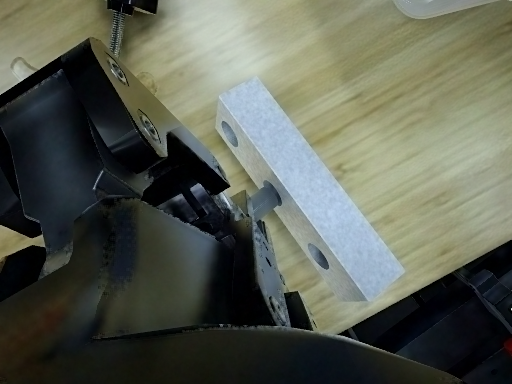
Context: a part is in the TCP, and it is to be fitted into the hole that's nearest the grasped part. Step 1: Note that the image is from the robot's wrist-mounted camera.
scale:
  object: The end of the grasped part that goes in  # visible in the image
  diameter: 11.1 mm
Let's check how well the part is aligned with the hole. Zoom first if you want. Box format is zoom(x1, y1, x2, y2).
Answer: zoom(230, 130, 330, 230)
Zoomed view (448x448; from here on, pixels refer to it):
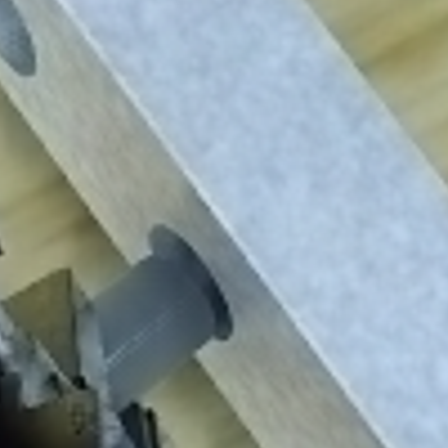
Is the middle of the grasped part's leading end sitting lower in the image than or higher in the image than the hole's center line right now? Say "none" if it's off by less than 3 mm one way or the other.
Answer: none
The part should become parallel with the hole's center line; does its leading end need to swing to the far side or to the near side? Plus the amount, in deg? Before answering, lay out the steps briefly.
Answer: If it were straight, the part would be seen about 71° from end-on
It's seen about 61° from end-on
Its tail end leans 71 - 61 = 10° to the near side, so its leading end points to the far side
Final answer: Near side, 10°
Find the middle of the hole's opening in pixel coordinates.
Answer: [190, 283]
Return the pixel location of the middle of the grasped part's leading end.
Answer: [178, 297]
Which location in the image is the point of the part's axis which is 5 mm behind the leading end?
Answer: [145, 324]
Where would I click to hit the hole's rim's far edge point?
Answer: [172, 295]
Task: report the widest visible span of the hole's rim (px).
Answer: 136 px
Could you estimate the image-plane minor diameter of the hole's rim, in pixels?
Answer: 45 px
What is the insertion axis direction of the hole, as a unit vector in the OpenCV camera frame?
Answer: [0.80, -0.52, 0.29]
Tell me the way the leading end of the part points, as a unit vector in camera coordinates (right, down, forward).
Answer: [0.70, -0.55, 0.46]
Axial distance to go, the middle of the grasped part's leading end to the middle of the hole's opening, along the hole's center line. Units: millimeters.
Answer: 2.1 mm
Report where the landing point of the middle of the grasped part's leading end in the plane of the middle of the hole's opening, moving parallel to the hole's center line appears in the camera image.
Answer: [194, 286]
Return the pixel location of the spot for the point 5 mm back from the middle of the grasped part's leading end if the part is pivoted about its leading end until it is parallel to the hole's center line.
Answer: [140, 322]
